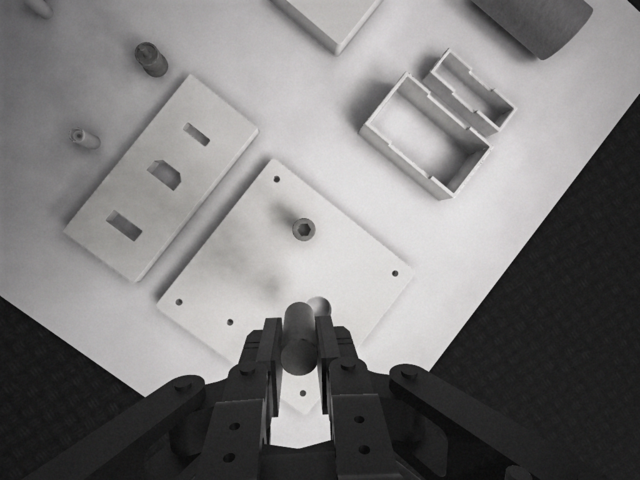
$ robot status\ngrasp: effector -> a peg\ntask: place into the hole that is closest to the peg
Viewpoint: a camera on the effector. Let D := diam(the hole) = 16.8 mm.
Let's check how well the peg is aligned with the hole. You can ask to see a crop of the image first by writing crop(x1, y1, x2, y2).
crop(250, 250, 380, 380)
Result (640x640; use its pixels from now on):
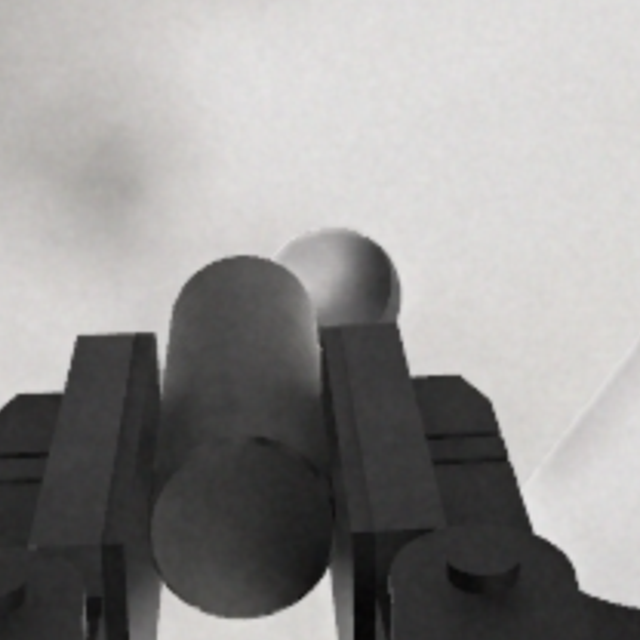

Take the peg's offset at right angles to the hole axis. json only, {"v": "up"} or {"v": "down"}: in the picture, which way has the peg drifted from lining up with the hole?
{"v": "up"}

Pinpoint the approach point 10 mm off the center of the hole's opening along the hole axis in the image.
(337, 317)

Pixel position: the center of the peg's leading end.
(243, 324)

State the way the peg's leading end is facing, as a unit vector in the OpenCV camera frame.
[-0.06, -0.13, 0.99]

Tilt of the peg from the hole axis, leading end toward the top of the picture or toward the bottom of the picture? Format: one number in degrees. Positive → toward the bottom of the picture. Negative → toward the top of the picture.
-5.8

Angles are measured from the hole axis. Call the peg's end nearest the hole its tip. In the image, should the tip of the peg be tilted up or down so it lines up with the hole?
down

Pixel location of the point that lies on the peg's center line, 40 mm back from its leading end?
(242, 482)

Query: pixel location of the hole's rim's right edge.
(400, 296)

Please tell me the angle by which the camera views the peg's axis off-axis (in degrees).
19.3°

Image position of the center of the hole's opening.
(330, 297)

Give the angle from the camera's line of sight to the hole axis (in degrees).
13.5°

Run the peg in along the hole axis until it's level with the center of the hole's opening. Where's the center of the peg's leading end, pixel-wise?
(237, 281)

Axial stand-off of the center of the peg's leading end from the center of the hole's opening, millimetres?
Unclear when looking along the axis: probably 14 to 36 mm. A side view would settle it.

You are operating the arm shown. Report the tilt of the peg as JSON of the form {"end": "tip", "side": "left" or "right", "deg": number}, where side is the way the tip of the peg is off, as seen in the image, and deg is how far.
{"end": "tip", "side": "right", "deg": 1.9}

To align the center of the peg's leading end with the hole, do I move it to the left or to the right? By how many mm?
Right, 11 mm
